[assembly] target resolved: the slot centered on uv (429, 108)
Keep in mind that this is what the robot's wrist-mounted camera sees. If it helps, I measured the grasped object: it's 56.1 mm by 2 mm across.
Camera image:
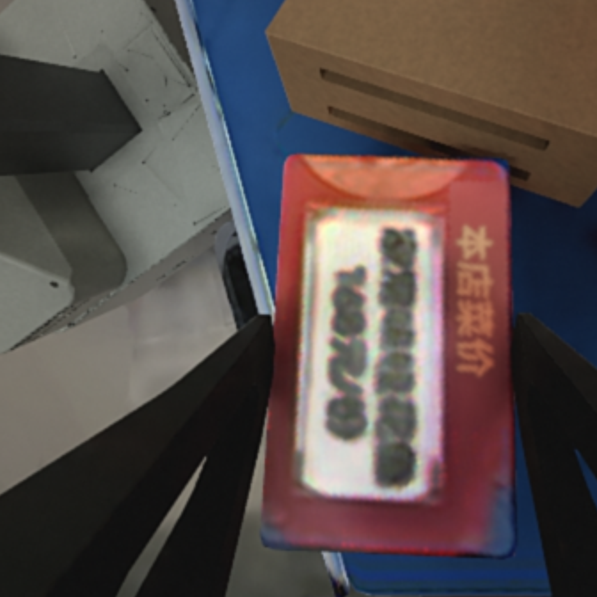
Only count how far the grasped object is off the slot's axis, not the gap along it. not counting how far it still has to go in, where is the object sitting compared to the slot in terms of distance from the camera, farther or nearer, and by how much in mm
farther, 7.7 mm
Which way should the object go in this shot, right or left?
It should go right.
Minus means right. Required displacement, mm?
-2.8 mm
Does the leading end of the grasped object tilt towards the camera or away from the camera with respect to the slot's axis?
Towards
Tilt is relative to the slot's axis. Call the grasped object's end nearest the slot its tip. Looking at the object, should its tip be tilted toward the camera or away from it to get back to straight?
away
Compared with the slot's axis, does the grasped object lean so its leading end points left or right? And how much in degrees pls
22° left
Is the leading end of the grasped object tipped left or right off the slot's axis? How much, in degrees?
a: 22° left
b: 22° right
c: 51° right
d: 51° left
a
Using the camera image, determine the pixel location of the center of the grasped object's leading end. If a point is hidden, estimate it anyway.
(396, 156)
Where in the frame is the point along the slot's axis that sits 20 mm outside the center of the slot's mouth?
(400, 176)
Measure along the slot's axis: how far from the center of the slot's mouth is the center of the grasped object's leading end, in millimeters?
11.8 mm
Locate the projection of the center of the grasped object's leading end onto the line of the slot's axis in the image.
(413, 147)
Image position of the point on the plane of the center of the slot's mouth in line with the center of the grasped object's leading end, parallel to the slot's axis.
(412, 119)
